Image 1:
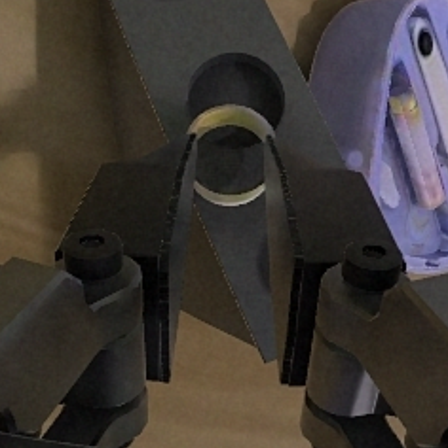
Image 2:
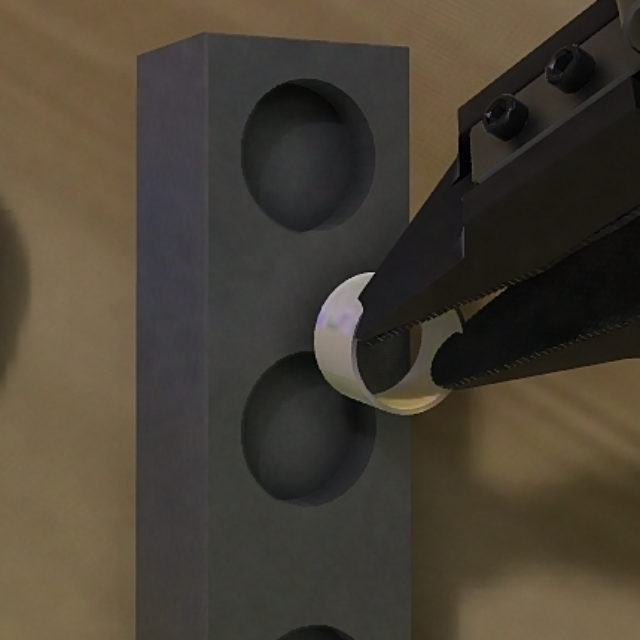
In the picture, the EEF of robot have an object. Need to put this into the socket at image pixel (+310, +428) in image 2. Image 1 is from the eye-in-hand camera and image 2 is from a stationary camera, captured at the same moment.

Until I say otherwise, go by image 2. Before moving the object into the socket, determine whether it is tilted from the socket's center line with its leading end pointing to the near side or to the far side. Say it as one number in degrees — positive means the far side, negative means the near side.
1.0

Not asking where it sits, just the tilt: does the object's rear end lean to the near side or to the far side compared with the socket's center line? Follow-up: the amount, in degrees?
near side, 1.0°

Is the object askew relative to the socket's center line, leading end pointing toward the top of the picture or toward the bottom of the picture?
up

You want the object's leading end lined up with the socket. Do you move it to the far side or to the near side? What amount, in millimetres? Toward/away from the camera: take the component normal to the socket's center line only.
near side, 5.2 mm

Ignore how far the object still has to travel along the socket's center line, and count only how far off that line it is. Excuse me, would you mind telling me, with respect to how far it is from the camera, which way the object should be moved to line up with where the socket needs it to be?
Nearer the camera
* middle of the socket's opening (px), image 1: (235, 99)
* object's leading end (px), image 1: (229, 162)
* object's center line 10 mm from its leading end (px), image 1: (230, 150)
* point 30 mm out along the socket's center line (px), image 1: (240, 57)
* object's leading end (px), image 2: (371, 336)
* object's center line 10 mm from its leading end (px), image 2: (407, 346)
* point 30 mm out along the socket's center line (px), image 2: (426, 455)
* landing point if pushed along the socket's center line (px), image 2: (353, 334)
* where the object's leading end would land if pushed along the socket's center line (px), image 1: (229, 166)

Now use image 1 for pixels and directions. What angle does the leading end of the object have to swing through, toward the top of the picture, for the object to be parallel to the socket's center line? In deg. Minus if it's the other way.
5.8

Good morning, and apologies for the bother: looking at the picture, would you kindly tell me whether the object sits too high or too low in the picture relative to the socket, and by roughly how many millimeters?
Too low, by 16.1 mm

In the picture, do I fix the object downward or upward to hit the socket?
Fix it upward in the picture.
